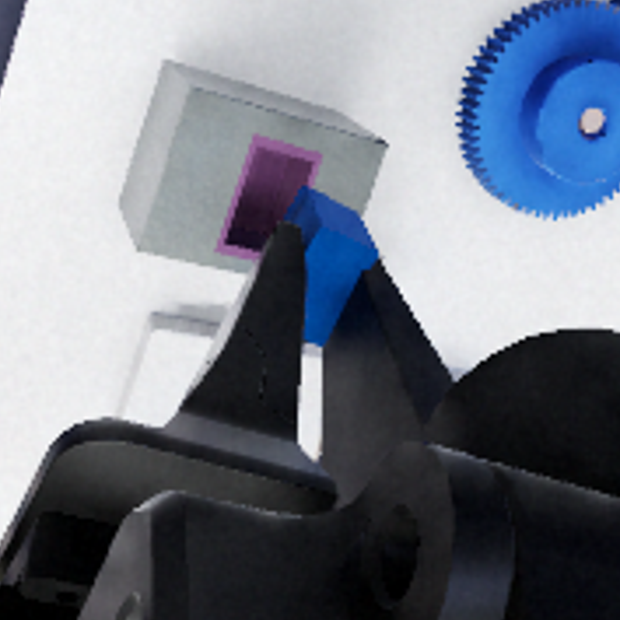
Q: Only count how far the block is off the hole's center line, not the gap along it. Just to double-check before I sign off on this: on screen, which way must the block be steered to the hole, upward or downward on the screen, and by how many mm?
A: Downward, 1.9 mm

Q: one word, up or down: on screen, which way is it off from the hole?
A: up

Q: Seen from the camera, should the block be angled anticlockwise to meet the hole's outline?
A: Yes

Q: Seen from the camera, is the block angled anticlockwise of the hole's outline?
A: No

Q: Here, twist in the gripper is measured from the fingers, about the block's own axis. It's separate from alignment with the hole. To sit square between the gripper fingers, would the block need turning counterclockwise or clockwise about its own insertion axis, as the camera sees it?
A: Counterclockwise

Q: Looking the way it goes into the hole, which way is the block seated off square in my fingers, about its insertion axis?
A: Clockwise

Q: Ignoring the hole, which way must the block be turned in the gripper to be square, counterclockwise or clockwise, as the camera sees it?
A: It must be turned counterclockwise in the gripper.

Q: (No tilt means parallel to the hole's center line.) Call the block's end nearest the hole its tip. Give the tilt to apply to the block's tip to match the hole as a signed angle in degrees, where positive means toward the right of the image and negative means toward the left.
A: -9°

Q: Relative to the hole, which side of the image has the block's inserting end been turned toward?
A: Right

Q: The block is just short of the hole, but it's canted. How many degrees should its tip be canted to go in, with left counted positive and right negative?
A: +9°

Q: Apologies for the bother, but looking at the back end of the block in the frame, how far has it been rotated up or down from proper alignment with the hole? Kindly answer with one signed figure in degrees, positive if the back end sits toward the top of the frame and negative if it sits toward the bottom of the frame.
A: -4°

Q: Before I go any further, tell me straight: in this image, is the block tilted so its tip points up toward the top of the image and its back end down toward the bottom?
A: Yes
